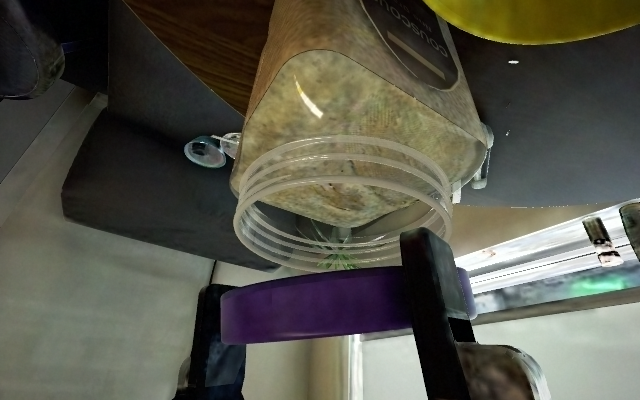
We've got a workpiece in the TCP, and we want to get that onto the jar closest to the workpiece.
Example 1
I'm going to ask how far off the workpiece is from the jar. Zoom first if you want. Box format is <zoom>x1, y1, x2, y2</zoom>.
<zoom>180, 10, 570, 400</zoom>
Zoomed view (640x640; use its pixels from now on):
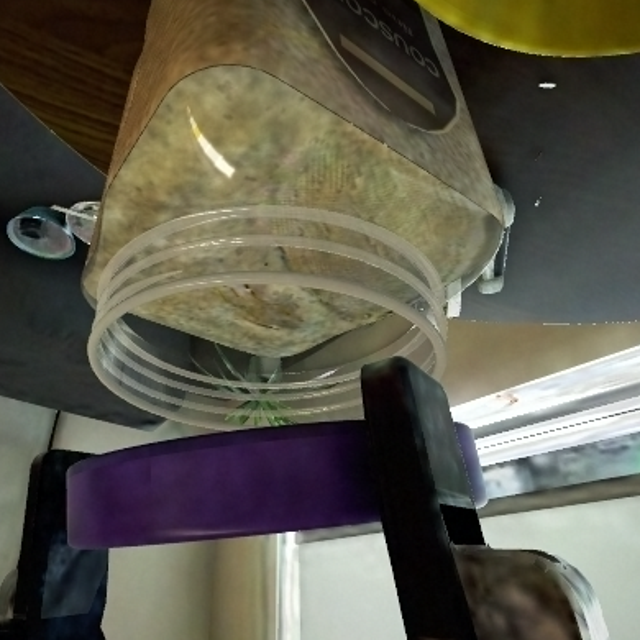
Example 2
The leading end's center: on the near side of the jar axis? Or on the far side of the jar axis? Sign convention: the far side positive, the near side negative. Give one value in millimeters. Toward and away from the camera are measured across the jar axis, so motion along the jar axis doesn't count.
7.5
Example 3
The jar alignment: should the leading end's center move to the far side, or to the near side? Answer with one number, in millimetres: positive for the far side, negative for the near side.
-7.5
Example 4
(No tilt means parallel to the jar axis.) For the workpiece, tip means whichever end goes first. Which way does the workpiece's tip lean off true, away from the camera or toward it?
Toward
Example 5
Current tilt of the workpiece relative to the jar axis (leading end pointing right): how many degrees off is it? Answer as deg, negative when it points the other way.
-7.5
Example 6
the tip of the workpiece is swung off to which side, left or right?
left
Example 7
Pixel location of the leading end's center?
(268, 456)
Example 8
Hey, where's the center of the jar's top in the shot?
(263, 378)
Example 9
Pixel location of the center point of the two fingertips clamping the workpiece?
(198, 365)
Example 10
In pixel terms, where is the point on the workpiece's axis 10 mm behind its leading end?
(273, 498)
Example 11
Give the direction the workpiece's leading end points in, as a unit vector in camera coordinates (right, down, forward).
[-0.09, -0.92, 0.38]
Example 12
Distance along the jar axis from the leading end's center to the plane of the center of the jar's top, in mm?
17.6 mm
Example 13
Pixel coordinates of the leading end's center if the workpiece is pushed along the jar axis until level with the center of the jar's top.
(268, 390)
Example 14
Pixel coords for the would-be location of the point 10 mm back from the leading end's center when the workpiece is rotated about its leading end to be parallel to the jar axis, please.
(268, 498)
